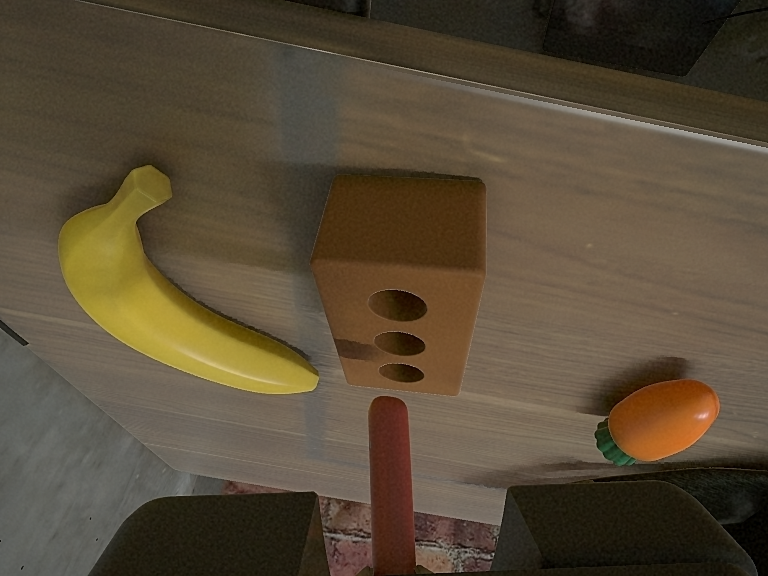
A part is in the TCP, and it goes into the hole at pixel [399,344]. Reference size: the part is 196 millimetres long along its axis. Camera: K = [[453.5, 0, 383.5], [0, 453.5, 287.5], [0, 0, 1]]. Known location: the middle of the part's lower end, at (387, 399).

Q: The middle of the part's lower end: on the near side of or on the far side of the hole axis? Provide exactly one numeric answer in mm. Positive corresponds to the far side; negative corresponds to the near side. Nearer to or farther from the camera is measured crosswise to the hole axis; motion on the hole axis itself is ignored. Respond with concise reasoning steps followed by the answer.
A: Leading end at (387, 399), hole at (399, 344)
Gap along the axis ≈ 18.8 mm
Pushed straight in, it lands at (393, 355)
Its miss has a component of 11.5 px to the far side
Scale that way ≈ 1.13 px/mm
Offset = 11.5 / 1.13 = 10.2 mm
Answer: 10.2

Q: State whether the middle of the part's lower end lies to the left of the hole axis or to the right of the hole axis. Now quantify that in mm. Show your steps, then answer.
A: Leading end at (387, 399), hole at (399, 344)
Gap along the axis ≈ 18.8 mm
Pushed straight in, it lands at (393, 355)
Its miss has a component of 4.6 px left
Scale that way ≈ 2.51 px/mm
Offset = 4.6 / 2.51 = 1.8 mm
Answer: left, 1.8 mm

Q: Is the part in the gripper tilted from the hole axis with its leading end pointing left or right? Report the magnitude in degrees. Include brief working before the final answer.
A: Leading end at (387, 399)
50 mm back along its center line: (381, 546)
If it were straight, that would be at (367, 547)
The difference has a component of 13.5 px right
At about 3.14 px/mm, that's 13.5 / 3.14 = 4.3 mm
Its rear end leans asin(4.3 / 50) = 5° that way, so its leading end points left
Answer: left, 5°

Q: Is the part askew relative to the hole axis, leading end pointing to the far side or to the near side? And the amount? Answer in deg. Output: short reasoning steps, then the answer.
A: If it were straight, the part would be seen about 70° from end-on
It's seen about 65° from end-on
Its rear end leans 70 - 65 = 5° to the near side, so its leading end points to the far side
Answer: far side, 5°

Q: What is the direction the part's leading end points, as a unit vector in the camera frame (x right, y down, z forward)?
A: [0.04, -0.77, 0.63]

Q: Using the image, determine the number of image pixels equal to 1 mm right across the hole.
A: 2.6

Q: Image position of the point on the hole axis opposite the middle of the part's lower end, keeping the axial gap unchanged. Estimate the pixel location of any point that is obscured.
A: (393, 390)
